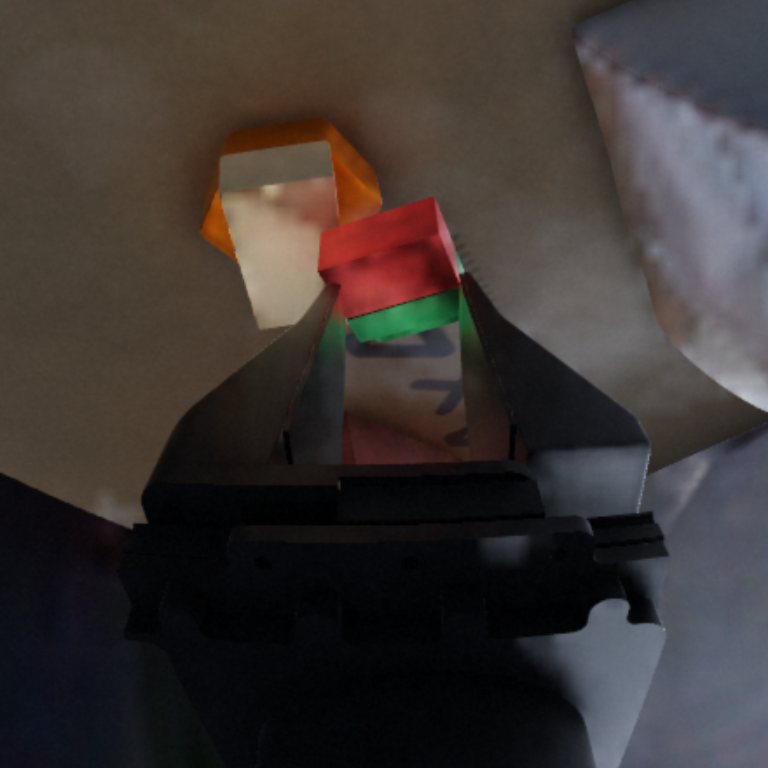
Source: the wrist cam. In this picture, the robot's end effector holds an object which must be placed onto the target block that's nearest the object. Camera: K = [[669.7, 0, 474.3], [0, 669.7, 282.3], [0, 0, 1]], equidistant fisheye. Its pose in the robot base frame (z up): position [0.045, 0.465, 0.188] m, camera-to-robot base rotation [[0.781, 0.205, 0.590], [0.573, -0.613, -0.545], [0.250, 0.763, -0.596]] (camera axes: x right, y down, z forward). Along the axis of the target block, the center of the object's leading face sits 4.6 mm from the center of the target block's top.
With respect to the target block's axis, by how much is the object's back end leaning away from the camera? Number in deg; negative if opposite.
-9.6

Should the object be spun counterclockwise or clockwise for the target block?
Clockwise

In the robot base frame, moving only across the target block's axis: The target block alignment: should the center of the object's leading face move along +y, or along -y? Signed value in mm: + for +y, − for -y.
-17

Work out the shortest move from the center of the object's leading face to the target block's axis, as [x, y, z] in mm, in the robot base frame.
[-22.1, -17.5, 0.0]

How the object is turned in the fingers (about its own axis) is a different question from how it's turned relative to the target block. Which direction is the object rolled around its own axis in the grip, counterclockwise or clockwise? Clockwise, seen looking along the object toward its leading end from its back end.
Counterclockwise

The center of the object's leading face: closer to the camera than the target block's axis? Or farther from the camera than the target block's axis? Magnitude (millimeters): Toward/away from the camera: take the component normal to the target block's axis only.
Closer, 2 mm

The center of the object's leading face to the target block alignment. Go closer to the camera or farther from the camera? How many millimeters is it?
Farther, 2 mm

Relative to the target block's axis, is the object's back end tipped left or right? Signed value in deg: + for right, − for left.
-7.7

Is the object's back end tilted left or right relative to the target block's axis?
Left

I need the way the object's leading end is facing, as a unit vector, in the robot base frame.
[0.20, -0.06, -0.98]

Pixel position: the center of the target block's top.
(291, 262)

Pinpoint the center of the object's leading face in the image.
(394, 252)

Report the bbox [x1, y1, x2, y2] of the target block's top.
[217, 175, 351, 331]

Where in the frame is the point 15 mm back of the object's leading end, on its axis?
(396, 290)

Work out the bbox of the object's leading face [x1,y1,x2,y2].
[319, 194, 465, 303]

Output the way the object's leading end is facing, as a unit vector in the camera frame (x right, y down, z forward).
[-0.12, -0.67, 0.74]

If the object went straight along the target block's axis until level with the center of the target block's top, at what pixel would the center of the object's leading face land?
(391, 239)

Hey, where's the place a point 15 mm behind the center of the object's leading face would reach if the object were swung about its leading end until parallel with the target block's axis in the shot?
(404, 295)
